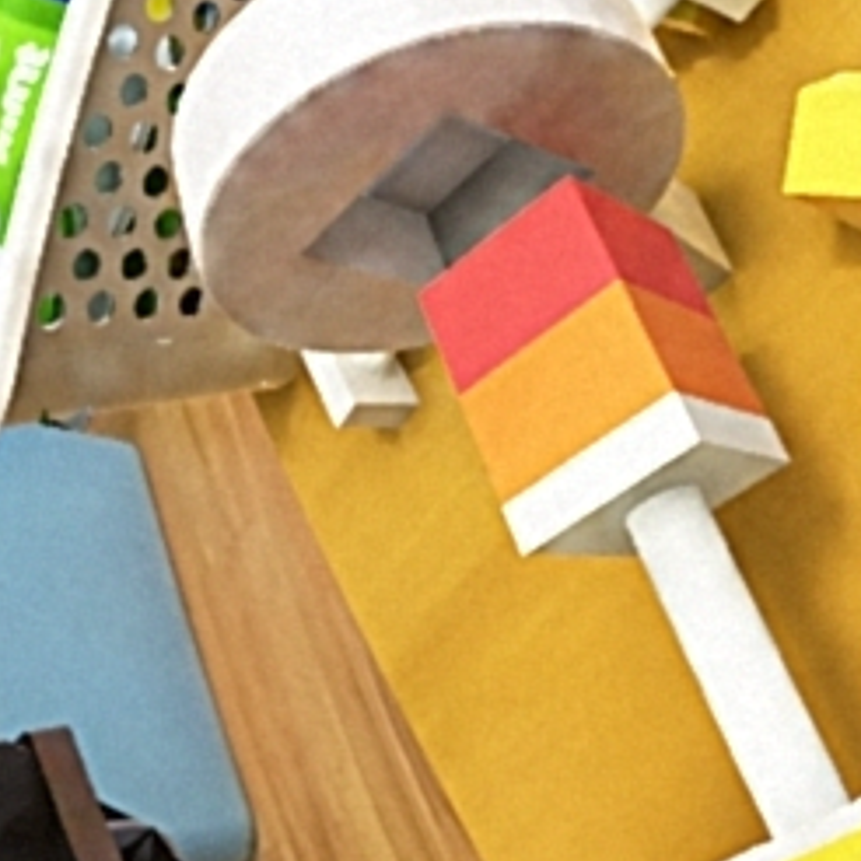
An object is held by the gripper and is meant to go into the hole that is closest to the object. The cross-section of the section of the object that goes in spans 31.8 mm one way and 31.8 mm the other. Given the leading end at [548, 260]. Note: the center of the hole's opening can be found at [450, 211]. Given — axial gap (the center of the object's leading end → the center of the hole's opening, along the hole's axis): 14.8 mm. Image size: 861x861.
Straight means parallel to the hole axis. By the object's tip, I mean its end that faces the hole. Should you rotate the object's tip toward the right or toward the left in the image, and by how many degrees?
Toward the right, 2°
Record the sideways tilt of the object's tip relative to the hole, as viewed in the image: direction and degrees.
Left, 2°
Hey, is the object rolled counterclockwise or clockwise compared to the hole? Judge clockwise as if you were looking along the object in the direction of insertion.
Clockwise
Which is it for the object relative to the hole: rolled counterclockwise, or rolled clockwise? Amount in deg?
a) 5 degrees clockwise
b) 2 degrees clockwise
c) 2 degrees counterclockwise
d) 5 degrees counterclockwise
a
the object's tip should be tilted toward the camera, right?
no
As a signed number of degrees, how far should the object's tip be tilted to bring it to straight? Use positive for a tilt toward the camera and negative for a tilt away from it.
-2°
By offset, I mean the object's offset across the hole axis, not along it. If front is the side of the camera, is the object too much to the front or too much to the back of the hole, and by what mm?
Too much to the back, 2.3 mm.
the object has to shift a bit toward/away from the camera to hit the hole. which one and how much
toward, 2.3 mm
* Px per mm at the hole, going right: 6.0
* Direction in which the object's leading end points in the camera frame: [-0.43, -0.87, 0.26]
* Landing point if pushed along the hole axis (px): [519, 191]
